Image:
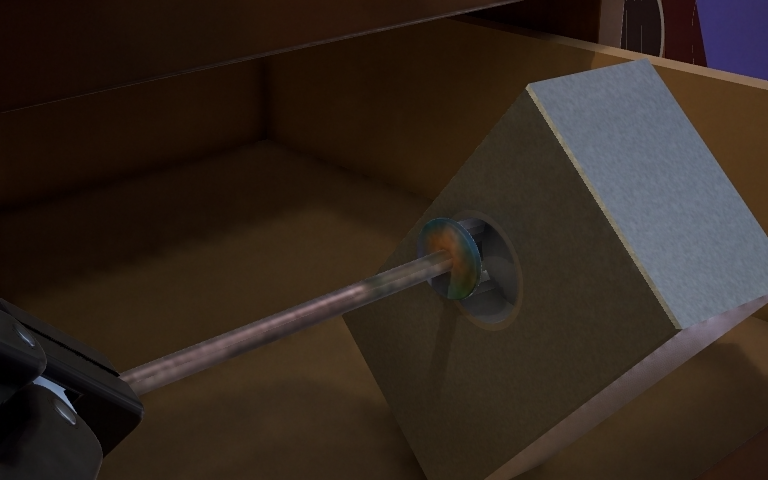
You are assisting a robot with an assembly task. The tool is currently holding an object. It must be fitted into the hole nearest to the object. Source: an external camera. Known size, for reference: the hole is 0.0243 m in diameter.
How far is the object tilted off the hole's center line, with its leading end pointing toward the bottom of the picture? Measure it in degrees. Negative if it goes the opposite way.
-3
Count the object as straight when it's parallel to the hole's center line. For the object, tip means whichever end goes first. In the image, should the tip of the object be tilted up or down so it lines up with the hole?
down
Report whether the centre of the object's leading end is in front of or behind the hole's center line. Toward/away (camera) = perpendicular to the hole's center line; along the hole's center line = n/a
behind
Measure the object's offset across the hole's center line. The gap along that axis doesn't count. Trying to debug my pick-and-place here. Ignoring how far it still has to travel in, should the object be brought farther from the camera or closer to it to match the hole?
Closer
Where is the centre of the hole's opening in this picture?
(480, 270)
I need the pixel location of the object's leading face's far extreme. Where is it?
(425, 266)
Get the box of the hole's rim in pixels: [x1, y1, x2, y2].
[445, 217, 517, 323]
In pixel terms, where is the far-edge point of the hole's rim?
(448, 280)
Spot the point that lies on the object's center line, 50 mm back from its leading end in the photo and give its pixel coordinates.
(273, 328)
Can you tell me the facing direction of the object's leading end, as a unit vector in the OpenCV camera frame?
[0.74, -0.27, 0.62]
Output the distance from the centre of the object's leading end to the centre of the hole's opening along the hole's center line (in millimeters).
3 mm
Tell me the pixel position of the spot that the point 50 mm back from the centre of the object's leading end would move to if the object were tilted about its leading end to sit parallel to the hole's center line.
(260, 318)
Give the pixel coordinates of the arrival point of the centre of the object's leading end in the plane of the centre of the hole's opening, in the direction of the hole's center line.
(463, 254)
